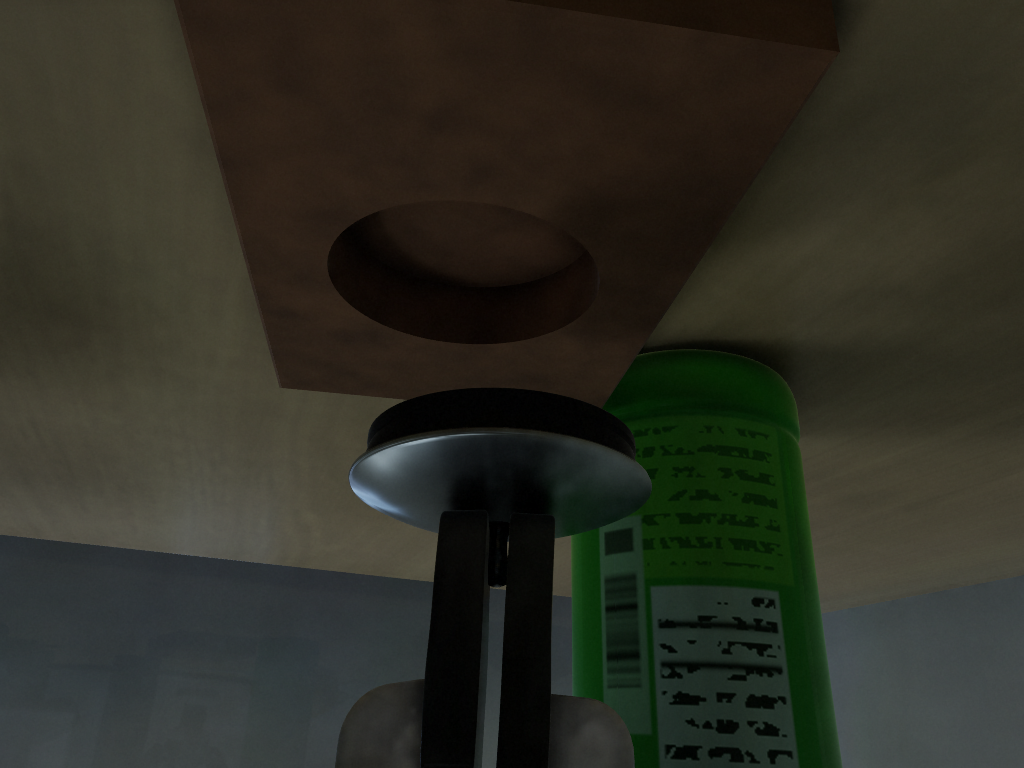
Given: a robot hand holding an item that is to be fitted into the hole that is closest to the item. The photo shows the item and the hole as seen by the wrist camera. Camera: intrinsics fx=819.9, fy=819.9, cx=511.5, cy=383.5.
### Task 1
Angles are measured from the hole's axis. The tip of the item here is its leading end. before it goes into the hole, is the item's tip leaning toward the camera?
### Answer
no
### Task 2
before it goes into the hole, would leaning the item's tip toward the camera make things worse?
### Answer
no
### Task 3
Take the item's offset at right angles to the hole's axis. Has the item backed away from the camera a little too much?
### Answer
No
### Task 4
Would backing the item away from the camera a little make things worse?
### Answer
No
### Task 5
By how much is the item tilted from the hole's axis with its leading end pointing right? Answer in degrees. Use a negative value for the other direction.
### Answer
0
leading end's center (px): (501, 445)
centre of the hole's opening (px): (464, 283)
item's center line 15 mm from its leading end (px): (498, 529)
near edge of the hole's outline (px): (465, 201)
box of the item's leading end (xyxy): [368, 386, 635, 489]
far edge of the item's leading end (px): (495, 489)
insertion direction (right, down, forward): [0.04, -0.91, 0.41]
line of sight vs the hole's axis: 59°
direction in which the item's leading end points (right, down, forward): [0.03, -0.89, 0.45]
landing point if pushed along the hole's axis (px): (509, 277)
